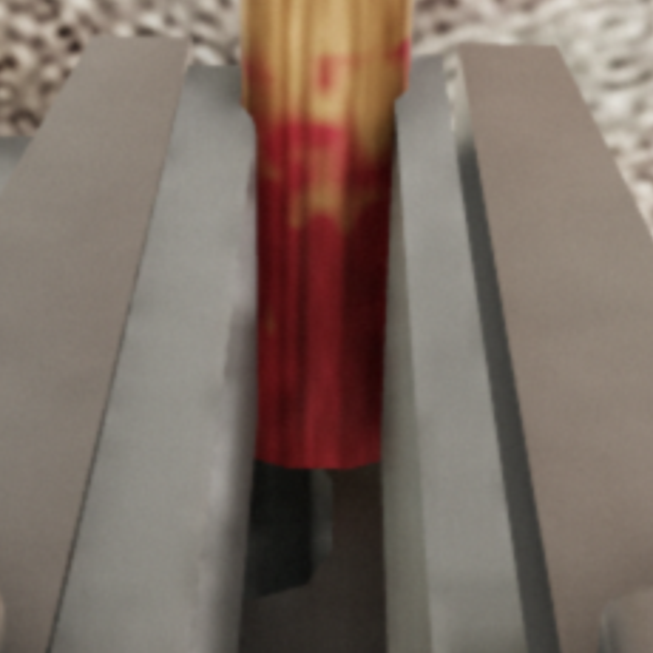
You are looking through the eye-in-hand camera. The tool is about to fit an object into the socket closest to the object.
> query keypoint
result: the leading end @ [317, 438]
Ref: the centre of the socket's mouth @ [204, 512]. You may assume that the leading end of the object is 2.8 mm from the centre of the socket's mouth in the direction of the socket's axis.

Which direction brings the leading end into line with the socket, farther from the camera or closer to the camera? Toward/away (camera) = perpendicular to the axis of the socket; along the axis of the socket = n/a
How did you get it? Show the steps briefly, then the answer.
Leading end at [317, 438], socket at [204, 512]
Gap along the axis ≈ 2.8 mm
Pushed straight in, it lands at [317, 487]
Its miss has a component of 22.4 px farther from the camera
Scale that way ≈ 14.3 px/mm
Offset = 22.4 / 14.3 = 1.6 mm
So: Closer
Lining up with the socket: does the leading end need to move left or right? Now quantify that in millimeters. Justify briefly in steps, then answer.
Leading end at [317, 438], socket at [204, 512]
Gap along the axis ≈ 2.8 mm
Pushed straight in, it lands at [317, 487]
Its miss has a component of 113.2 px right
Scale that way ≈ 22.62 px/mm
Offset = 113.2 / 22.62 = 5.0 mm
So: 5.0 mm left
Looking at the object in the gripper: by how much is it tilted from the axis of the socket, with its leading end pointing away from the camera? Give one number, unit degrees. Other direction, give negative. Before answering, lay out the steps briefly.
Leading end at [317, 438]
10 mm back along its center line: [321, 245]
If it were straight, that would be at [318, 242]
The difference has a component of 3.1 px closer to the camera
At about 12.51 px/mm, that's 3.1 / 12.51 = 0.2 mm
Its rear end leans asin(0.2 / 10) = 1° that way, so its leading end points farther from the camera
So: 1
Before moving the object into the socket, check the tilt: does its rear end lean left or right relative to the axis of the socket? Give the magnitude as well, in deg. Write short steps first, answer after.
Leading end at [317, 438]
10 mm back along its center line: [321, 245]
If it were straight, that would be at [318, 242]
The difference has a component of 2.8 px right
At about 24.45 px/mm, that's 2.8 / 24.45 = 0.1 mm
Its rear end leans asin(0.1 / 10) = 1° that way, so its leading end points left
So: 1° right
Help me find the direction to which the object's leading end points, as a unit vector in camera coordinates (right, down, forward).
[-0.02, 0.84, 0.54]
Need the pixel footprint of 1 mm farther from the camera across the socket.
14.6
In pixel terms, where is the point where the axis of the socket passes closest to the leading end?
[202, 462]
